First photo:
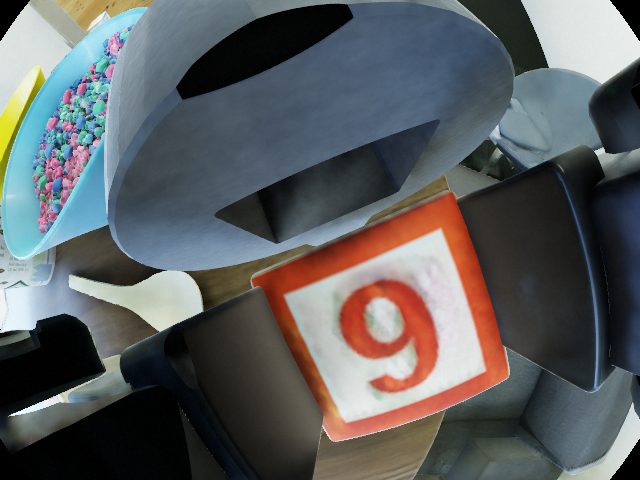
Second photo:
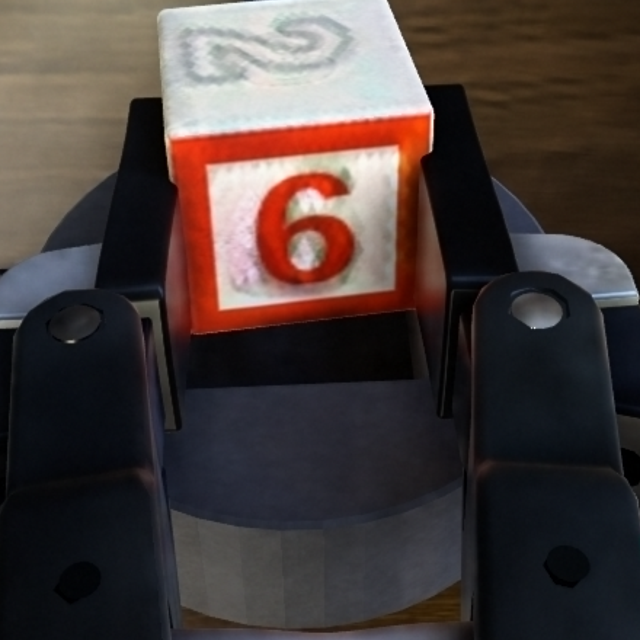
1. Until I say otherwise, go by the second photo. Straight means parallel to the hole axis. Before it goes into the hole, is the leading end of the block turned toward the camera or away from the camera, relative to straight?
toward
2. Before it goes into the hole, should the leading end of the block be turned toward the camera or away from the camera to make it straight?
away
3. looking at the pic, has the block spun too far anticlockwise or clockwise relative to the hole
anticlockwise
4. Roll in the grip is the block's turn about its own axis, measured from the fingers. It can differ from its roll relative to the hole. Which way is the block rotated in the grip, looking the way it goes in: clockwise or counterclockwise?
counterclockwise
